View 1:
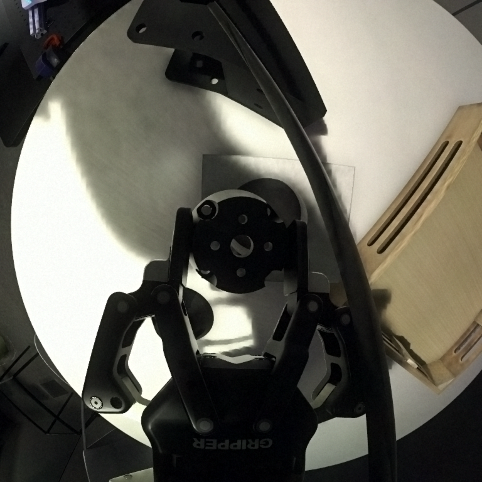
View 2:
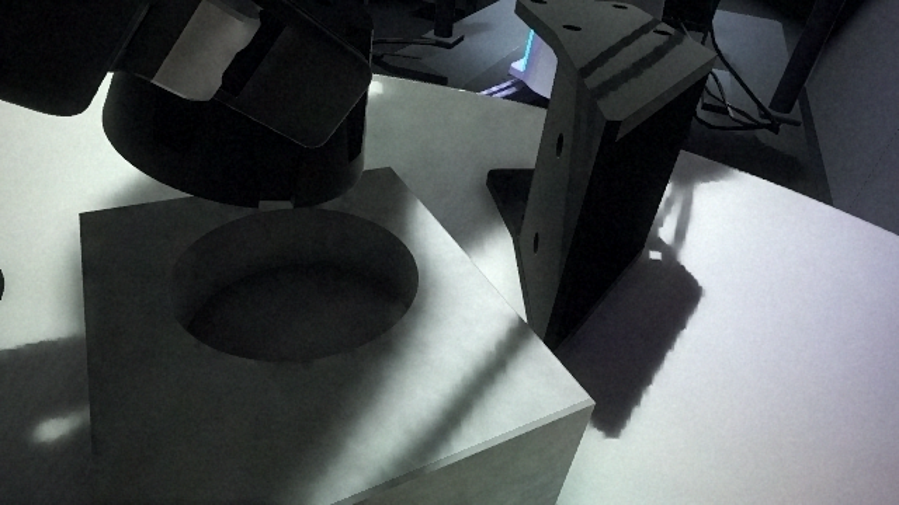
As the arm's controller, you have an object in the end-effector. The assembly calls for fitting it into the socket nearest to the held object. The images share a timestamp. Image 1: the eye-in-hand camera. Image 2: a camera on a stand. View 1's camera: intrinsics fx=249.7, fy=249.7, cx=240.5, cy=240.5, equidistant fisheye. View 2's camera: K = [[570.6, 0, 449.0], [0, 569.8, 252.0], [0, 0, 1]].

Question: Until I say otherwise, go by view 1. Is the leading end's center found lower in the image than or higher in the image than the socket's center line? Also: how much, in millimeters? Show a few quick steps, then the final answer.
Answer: Leading end at (234, 239), socket at (265, 221)
Gap along the axis ≈ 30.5 mm
Pushed straight in, it lands at (235, 227)
Its miss has a component of 6.6 px down in the image
Scale that way ≈ 1.31 px/mm
Offset = 6.6 / 1.31 = 5.0 mm
Answer: 5.0 mm lower
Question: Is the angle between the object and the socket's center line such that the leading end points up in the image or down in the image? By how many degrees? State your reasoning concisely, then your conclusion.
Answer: Leading end at (234, 239)
30 mm back along its center line: (240, 244)
If it were straight, that would be at (232, 256)
The difference has a component of 11.2 px up in the image
At about 1.85 px/mm, that's 11.2 / 1.85 = 6.1 mm
Its tail end leans asin(6.1 / 30) = 12° that way, so its leading end points down in the image
Answer: 12° down
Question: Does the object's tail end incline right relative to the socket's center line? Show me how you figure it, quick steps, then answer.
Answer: Leading end at (234, 239)
30 mm back along its center line: (240, 244)
If it were straight, that would be at (232, 256)
The difference has a component of 8.1 px right
At about 1.96 px/mm, that's 8.1 / 1.96 = 4.1 mm
Its tail end leans asin(4.1 / 30) = 8° that way, so its leading end points left
Answer: Yes
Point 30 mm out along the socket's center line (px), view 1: (270, 231)
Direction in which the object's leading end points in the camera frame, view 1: [-0.13, -0.09, 0.99]
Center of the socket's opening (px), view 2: (298, 272)
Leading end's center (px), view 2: (244, 134)
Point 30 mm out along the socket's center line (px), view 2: (292, 172)
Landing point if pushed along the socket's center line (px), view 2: (255, 231)
